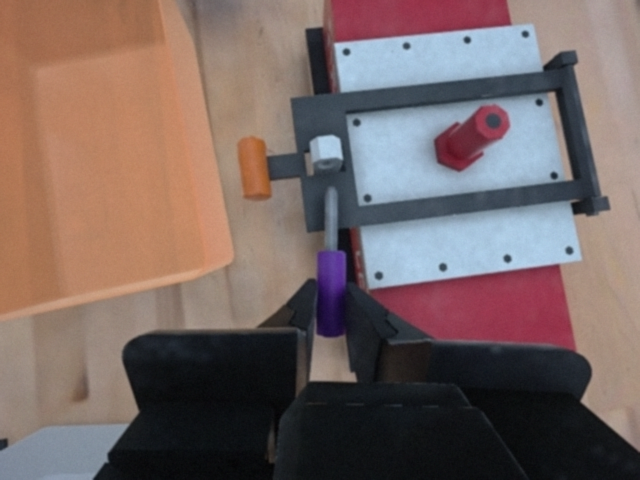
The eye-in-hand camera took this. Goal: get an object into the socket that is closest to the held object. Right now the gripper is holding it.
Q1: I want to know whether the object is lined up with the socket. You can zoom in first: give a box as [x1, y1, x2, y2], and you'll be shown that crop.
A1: [270, 120, 410, 260]
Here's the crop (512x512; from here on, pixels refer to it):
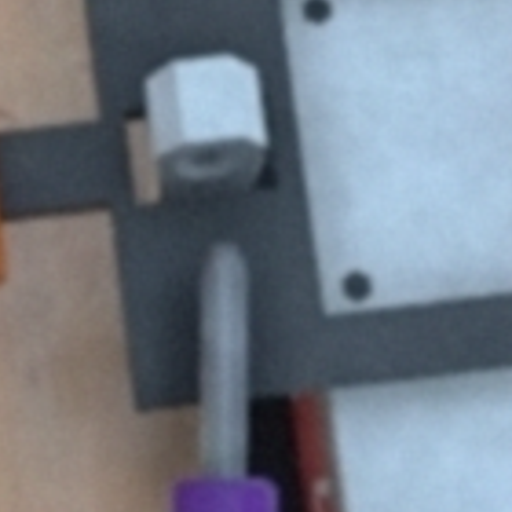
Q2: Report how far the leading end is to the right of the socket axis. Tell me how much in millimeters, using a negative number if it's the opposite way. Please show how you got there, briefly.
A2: Leading end at [224, 245], socket at [210, 163]
Gap along the axis ≈ 13.6 mm
Pushed straight in, it lands at [212, 153]
Its miss has a component of 4.0 px to the right
Scale that way ≈ 6.81 px/mm
Offset = 4.0 / 6.81 = 0.6 mm
Answer: 0.6
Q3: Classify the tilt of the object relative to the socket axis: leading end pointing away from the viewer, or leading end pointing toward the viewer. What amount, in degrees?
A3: away, 5 deg
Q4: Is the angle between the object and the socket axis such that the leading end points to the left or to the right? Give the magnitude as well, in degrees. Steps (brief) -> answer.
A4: Leading end at [224, 245]
30 mm back along its center line: [223, 451]
If it were straight, that would be at [252, 451]
The difference has a component of 28.6 px to the left
At about 7.12 px/mm, that's 28.6 / 7.12 = 4.0 mm
Its rear end leans asin(4.0 / 30) = 8° that way, so its leading end points to the right
Answer: right, 8 deg
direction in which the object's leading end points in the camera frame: [0.01, -0.99, 0.13]
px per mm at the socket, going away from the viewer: 2.7
